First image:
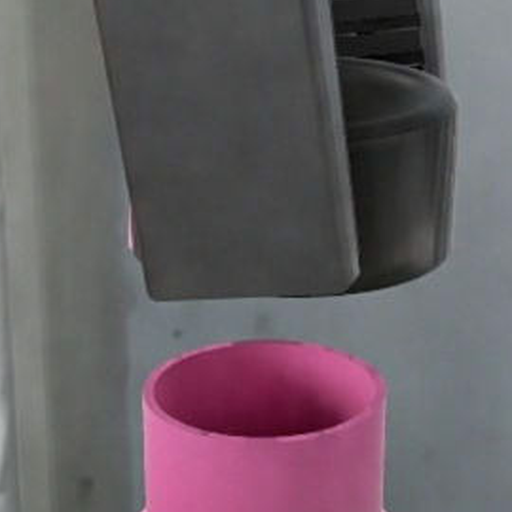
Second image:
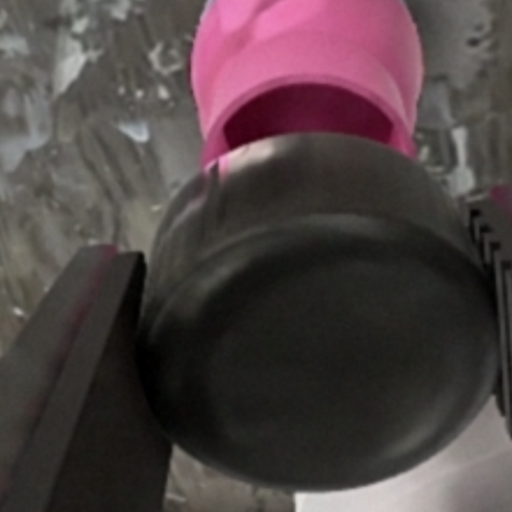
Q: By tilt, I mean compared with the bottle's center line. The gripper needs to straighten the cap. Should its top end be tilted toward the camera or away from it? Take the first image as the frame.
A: toward

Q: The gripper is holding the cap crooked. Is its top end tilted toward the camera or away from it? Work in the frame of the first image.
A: away

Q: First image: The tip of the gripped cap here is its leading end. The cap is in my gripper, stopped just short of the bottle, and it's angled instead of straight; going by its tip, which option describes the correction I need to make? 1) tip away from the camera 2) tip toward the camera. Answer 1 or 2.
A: 1

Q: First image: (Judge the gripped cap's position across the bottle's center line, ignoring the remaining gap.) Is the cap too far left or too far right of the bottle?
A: right

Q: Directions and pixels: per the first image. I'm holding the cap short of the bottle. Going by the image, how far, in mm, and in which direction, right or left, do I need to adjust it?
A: 2.8 mm, left

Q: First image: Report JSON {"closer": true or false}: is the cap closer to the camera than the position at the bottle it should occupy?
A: {"closer": true}
